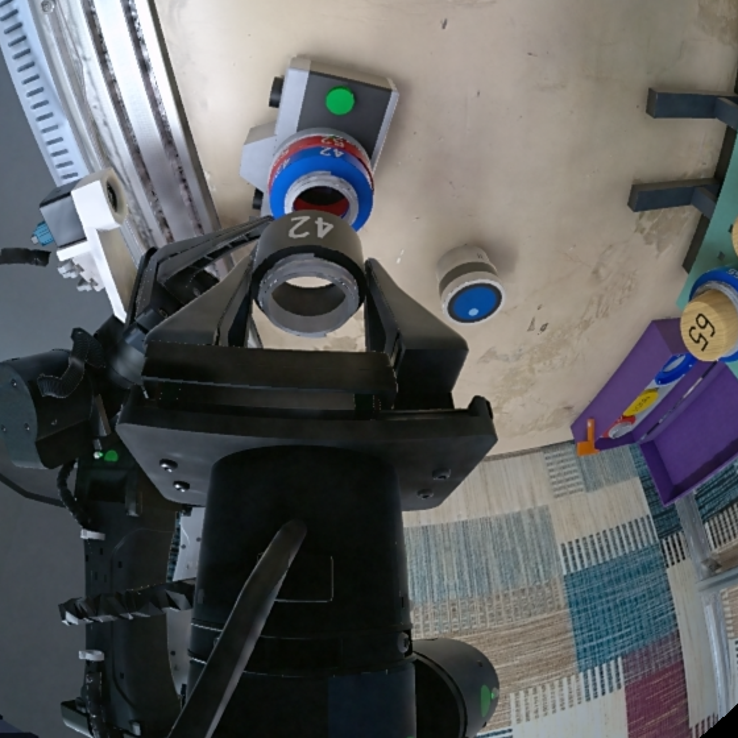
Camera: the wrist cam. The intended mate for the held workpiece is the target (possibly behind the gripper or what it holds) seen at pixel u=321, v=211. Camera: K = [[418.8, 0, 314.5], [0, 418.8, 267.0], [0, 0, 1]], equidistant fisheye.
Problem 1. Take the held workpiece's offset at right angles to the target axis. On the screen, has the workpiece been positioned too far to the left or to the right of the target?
It has been positioned too far to the left.
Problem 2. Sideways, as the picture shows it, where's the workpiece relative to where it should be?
Too far left
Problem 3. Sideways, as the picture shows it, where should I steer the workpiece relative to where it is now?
Further right
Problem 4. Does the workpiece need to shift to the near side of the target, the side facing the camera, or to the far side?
far
